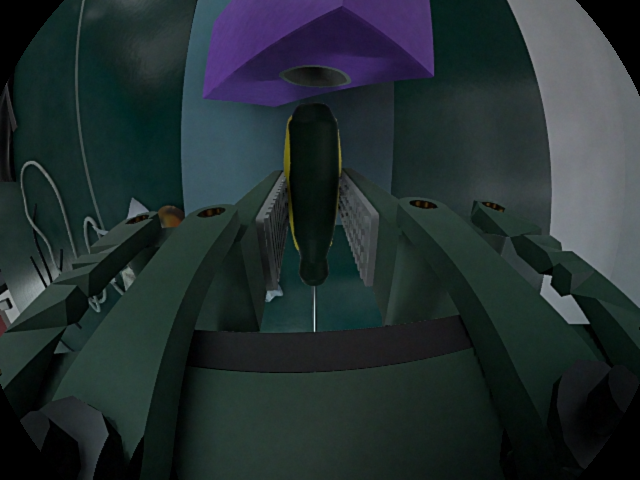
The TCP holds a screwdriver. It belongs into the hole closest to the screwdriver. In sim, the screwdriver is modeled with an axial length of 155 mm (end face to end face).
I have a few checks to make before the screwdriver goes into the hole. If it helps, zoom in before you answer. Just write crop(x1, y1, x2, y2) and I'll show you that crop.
crop(170, 40, 430, 300)
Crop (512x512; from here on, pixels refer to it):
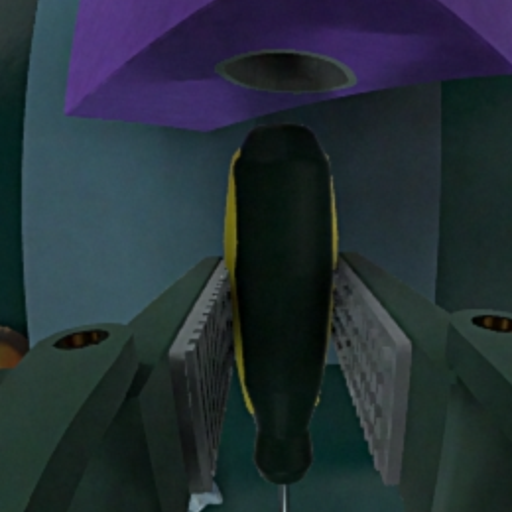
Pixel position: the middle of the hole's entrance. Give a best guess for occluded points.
[286, 74]
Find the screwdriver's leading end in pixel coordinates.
[281, 123]
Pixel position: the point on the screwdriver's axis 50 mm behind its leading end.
[281, 329]
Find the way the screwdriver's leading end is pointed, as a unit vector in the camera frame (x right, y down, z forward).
[0.00, -0.92, -0.40]
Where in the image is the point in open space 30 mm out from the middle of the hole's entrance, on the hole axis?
[278, 195]
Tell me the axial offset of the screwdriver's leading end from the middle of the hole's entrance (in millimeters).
12.5 mm
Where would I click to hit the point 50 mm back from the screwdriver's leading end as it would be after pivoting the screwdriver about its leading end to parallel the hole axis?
[269, 333]
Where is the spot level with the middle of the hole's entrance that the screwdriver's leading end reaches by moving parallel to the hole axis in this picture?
[284, 74]
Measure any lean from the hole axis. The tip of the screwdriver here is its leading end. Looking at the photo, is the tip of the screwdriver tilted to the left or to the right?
To the left.
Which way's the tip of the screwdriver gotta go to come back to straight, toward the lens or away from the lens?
Away
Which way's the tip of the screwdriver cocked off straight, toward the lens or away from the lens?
Toward
